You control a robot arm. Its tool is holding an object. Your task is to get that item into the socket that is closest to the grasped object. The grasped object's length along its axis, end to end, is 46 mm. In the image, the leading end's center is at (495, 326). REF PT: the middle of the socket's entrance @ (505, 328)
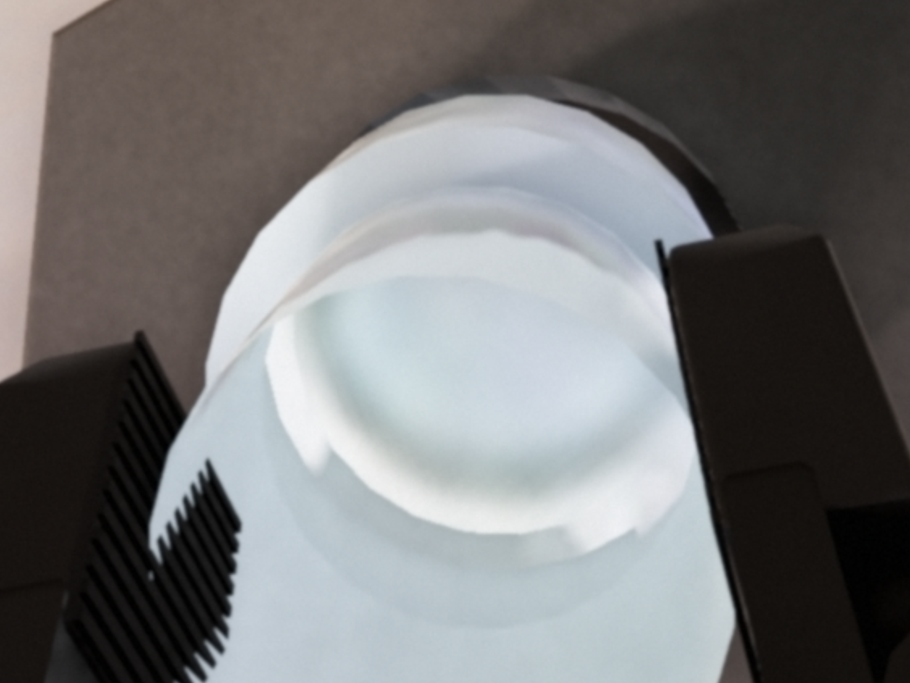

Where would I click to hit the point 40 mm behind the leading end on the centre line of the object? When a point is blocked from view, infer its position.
(442, 540)

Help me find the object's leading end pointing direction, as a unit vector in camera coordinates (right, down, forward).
[0.13, -0.04, 0.99]

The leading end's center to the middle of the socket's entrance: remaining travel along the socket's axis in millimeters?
Unclear when looking along the axis: probably 0 to 13 mm. A look from the side would settle it.

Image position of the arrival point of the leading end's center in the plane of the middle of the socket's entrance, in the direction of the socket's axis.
(506, 325)

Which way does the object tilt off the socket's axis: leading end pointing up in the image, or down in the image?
Up

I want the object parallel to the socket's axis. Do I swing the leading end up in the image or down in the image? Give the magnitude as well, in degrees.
Down, 16°

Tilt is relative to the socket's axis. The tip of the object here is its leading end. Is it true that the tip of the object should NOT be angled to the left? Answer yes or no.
yes

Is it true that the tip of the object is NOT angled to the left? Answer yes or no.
no

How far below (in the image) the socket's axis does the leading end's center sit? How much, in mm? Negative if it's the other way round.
-0.2

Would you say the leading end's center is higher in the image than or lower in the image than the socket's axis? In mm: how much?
Higher, 0.2 mm

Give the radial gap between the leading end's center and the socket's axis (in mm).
0.3 mm
